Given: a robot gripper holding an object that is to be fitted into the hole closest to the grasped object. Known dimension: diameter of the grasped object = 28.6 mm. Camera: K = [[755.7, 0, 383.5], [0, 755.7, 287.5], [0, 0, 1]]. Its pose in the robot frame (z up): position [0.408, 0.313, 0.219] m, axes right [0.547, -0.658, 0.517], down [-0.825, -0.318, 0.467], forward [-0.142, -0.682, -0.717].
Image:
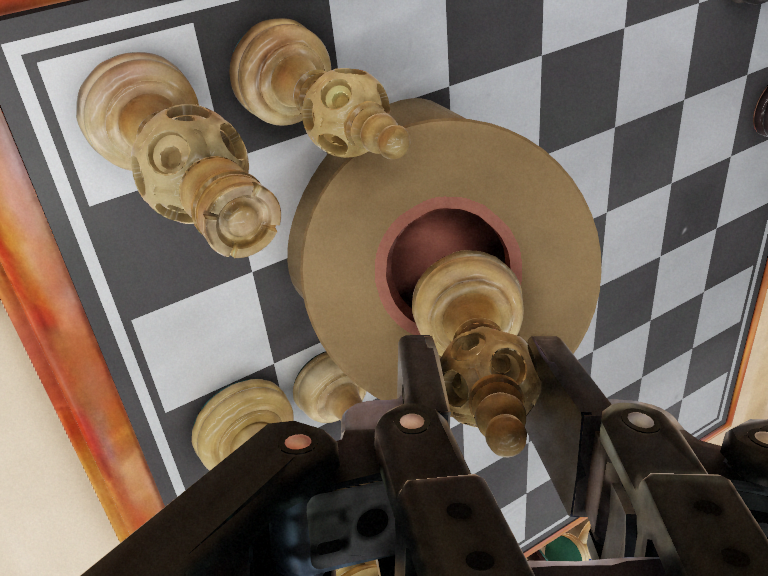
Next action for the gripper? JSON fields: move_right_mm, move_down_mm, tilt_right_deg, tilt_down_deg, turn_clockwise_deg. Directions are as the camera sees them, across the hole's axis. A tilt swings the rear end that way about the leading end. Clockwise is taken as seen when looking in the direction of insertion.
{"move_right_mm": -4.9, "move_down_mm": -7.5, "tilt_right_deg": -5, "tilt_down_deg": -14, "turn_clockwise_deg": 0}
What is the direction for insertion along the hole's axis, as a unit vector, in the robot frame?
[0.00, -0.70, -0.72]
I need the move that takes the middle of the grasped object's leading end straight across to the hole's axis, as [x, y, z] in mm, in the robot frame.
[3.6, 5.9, -5.7]
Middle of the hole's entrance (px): (448,271)
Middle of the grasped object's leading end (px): (467,301)
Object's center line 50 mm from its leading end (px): (495,393)
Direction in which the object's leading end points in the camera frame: [-0.01, -0.35, 0.94]
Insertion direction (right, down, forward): [0.09, -0.11, 0.99]
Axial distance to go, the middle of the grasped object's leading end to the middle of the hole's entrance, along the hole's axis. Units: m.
Unclear when looking along the axis: about 0.0000 to 0.0200 m. A look from the side would settle it.
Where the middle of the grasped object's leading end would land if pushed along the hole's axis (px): (466,299)
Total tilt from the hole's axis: 15°
